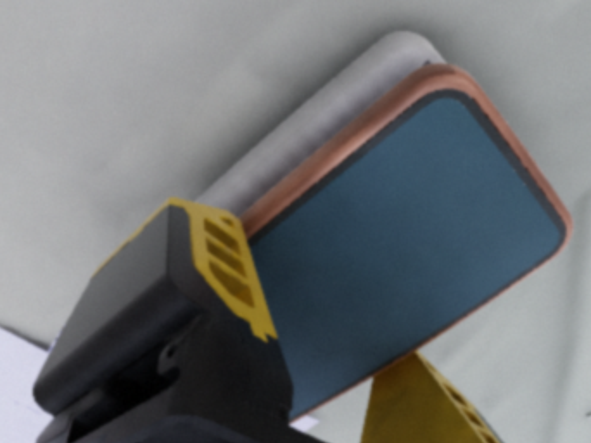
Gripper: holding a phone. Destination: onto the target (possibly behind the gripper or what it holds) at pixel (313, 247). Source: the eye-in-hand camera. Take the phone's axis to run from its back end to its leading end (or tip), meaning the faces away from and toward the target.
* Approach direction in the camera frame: [-0.06, -0.55, 0.83]
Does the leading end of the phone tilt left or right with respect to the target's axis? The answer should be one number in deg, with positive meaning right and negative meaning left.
-3.6
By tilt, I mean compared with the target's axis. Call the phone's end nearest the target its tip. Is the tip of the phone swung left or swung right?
It's swung left.
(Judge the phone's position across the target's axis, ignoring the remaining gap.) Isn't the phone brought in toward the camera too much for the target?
No
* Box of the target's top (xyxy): [126, 46, 529, 374]
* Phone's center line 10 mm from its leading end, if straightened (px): (315, 316)
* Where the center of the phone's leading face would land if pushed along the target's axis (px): (315, 266)
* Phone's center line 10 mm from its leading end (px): (317, 316)
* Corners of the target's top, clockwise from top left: (126, 296), (419, 46), (529, 186), (246, 374)
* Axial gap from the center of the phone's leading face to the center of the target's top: 14.8 mm
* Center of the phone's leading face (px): (315, 295)
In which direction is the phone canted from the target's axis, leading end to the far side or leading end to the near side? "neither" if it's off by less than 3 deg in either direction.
neither
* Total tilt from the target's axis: 3.7 deg
